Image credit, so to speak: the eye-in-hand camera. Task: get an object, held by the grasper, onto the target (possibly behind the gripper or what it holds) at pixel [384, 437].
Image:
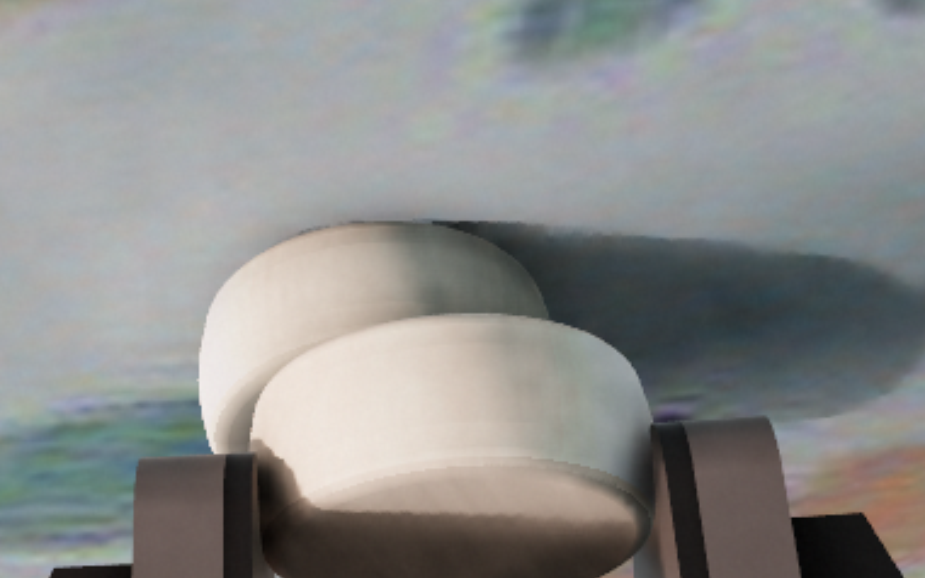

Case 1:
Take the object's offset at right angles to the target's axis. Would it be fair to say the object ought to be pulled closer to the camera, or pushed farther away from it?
pushed
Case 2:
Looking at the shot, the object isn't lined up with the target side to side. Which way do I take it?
Left
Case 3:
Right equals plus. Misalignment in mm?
4 mm
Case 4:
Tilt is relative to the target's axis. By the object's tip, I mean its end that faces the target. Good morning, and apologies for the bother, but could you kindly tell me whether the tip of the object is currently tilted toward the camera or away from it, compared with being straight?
Toward
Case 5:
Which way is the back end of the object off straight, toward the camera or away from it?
Away from the camera, by 7°.
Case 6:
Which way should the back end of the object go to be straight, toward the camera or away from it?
Toward the camera, by 7°.
